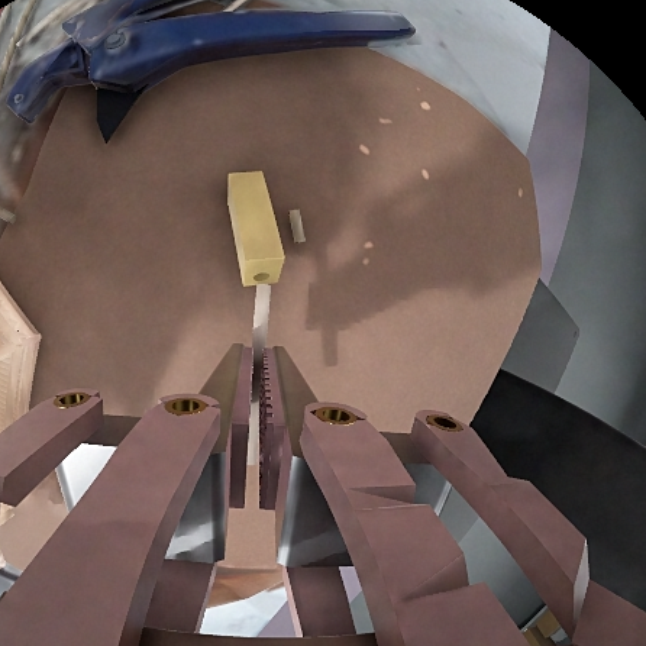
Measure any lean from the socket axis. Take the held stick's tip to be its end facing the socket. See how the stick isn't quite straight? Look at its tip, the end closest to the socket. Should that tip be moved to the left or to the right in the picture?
Left
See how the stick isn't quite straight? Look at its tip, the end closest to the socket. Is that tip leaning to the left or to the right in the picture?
Right
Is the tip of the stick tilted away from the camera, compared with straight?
No
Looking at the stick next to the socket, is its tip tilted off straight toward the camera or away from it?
Its tip is tilted off toward the camera.
